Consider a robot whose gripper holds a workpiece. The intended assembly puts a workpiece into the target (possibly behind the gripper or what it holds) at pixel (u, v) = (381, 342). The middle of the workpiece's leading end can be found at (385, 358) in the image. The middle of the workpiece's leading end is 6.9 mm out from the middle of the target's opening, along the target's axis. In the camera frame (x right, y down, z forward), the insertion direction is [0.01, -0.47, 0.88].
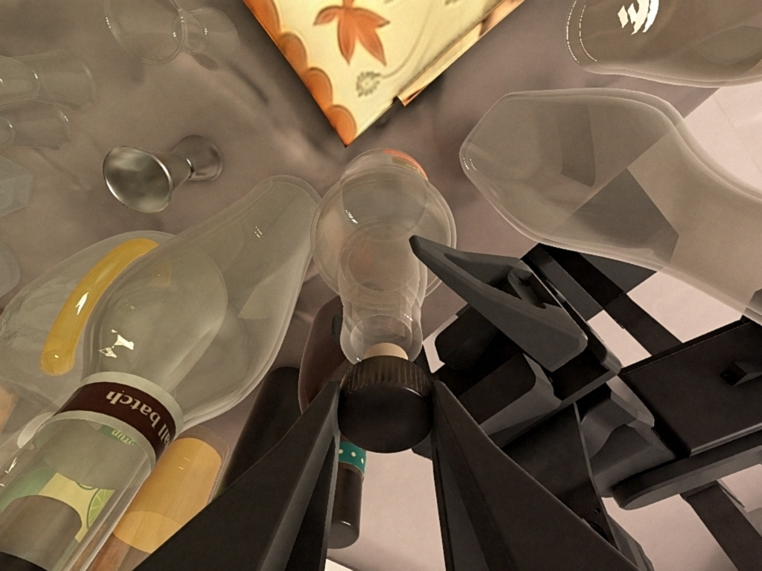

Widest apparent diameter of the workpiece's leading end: 44 px
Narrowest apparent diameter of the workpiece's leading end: 35 px
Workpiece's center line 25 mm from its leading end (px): (385, 415)
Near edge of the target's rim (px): (381, 315)
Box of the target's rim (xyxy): [349, 316, 412, 366]
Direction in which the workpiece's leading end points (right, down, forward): [0.01, -0.46, 0.89]
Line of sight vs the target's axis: 37 degrees
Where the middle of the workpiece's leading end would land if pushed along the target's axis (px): (385, 346)

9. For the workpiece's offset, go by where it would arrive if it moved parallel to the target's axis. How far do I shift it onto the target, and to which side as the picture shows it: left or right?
1.6 mm to the left

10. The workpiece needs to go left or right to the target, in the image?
Left

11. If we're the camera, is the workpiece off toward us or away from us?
away from us

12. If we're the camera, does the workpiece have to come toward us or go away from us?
toward us
